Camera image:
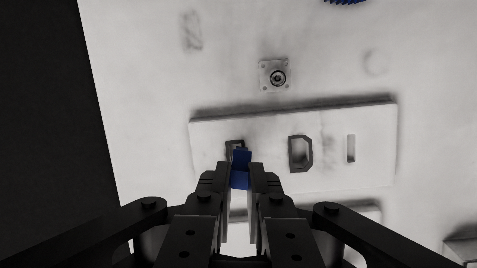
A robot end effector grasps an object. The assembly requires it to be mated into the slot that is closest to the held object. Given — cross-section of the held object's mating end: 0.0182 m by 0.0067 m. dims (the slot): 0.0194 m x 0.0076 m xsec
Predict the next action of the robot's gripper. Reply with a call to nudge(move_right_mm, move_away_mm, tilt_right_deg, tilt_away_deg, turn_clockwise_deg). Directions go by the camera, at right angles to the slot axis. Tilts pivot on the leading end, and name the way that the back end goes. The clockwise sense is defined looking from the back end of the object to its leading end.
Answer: nudge(-2.1, 0.0, 0, 1, -13)

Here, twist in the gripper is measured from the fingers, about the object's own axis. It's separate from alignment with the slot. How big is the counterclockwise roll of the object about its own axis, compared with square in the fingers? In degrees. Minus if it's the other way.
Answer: -6

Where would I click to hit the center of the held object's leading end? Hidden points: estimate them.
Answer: x=239, y=162

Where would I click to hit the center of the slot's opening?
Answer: x=236, y=159

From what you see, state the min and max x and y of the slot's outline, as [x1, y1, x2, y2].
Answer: [227, 143, 244, 175]

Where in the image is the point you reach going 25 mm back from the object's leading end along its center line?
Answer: x=239, y=179

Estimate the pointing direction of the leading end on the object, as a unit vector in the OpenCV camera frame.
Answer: [0.01, -0.26, 0.97]

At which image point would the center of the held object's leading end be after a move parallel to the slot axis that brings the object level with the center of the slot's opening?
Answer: x=239, y=159
